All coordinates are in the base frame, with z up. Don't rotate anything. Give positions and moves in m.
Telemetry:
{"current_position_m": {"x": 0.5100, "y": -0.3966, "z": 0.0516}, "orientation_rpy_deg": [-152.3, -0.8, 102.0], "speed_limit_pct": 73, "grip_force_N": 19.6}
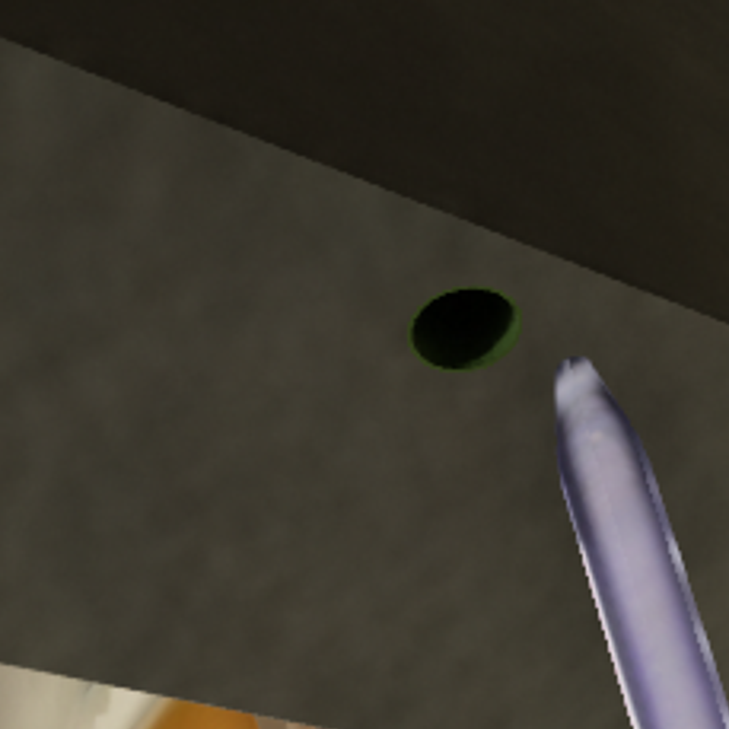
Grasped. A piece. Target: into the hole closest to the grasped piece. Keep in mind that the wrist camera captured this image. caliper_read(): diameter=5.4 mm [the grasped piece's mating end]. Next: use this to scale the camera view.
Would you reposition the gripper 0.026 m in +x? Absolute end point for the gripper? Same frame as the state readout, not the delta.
{"x": 0.5360, "y": -0.3966, "z": 0.0516}
